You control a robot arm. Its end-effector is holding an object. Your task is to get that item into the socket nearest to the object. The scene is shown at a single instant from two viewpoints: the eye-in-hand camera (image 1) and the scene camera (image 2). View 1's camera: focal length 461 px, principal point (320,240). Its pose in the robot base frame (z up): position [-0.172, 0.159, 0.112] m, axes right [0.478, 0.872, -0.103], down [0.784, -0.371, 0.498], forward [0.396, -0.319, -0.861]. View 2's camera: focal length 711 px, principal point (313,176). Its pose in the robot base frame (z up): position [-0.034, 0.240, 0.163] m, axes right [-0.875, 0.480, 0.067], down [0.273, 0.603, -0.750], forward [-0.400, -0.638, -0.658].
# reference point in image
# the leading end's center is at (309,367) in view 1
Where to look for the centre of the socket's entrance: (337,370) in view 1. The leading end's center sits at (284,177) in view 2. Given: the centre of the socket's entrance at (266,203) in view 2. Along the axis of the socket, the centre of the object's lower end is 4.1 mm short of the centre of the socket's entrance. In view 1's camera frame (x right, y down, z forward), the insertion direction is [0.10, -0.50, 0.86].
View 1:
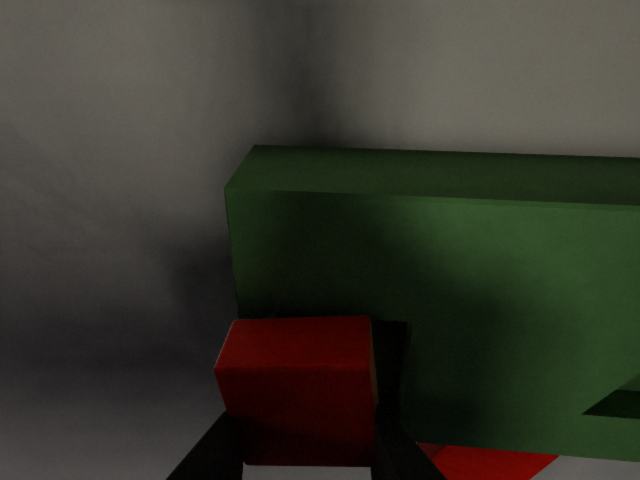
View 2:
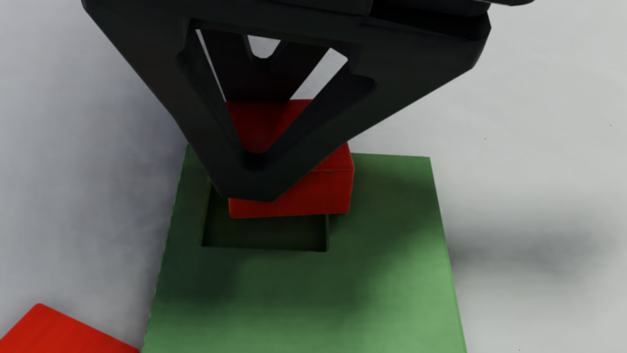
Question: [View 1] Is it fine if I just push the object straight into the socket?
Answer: Not yet. Twist the object 8 degrees clockwise, as seen from its rear end. Move the object 6.9 mm right and 3.9 mm to the far side. Then slide it straight in.
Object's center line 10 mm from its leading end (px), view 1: (303,400)
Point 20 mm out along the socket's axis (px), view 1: (330,440)
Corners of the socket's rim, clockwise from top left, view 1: (266,312), (413,322), (400,422), (273,411)
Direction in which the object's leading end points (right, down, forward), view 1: [0.10, -0.50, 0.86]
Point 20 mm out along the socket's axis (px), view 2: (268,146)
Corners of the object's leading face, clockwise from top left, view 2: (224,143), (331,139), (349,214), (229,220)
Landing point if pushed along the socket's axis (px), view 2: (283,188)
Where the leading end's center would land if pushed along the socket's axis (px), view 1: (311,355)
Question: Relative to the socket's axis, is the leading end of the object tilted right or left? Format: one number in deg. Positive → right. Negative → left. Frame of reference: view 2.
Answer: 0
